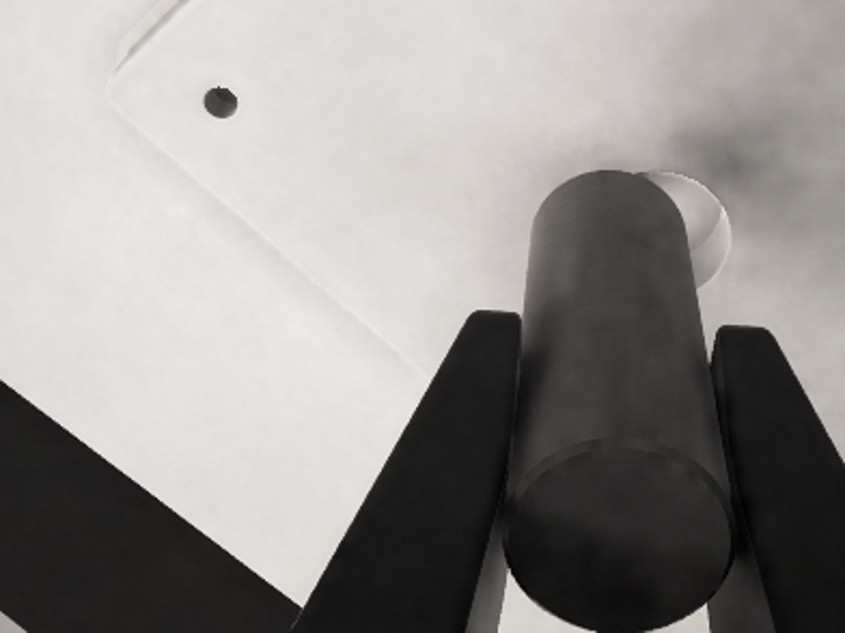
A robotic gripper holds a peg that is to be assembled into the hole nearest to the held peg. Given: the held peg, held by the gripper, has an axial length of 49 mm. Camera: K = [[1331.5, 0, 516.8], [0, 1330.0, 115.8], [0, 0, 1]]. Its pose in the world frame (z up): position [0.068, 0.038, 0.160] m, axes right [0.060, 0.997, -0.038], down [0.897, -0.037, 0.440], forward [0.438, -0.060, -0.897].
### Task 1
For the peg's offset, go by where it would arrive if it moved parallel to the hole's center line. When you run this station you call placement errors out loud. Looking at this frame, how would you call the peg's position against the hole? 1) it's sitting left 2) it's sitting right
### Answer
1
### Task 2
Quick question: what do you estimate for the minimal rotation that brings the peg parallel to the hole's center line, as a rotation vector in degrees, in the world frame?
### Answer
[0, 7, 0]
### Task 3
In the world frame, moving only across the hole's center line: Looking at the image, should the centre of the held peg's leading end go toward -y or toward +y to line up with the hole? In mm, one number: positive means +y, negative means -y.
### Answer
5
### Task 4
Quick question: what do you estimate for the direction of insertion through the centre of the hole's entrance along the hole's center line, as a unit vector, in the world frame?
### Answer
[0.00, 0.00, -1.00]
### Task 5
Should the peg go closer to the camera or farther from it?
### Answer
Farther
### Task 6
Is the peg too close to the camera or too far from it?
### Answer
Too close
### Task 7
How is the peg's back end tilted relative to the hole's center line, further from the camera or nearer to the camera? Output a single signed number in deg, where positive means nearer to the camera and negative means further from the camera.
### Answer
6.9
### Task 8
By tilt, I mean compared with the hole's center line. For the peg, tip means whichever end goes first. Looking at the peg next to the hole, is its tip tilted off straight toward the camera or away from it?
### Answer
Its tip is tilted off away from the camera.
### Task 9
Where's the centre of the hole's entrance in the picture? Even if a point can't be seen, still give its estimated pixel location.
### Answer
(653, 238)
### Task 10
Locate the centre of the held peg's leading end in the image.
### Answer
(608, 240)
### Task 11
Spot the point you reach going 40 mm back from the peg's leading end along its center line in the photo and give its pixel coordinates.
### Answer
(616, 465)
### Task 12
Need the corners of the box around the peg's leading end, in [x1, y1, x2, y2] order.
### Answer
[530, 168, 686, 310]
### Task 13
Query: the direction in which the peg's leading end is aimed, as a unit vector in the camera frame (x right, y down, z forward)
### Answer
[0.05, -0.33, 0.94]
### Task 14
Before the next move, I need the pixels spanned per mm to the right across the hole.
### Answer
8.8
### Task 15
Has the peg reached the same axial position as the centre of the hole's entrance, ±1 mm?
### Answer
No
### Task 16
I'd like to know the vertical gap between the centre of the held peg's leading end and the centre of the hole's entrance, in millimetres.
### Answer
13 mm
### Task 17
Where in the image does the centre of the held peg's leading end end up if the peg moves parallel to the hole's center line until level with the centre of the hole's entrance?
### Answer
(605, 178)
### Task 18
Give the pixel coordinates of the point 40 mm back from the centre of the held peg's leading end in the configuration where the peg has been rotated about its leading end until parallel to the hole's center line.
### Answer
(620, 518)
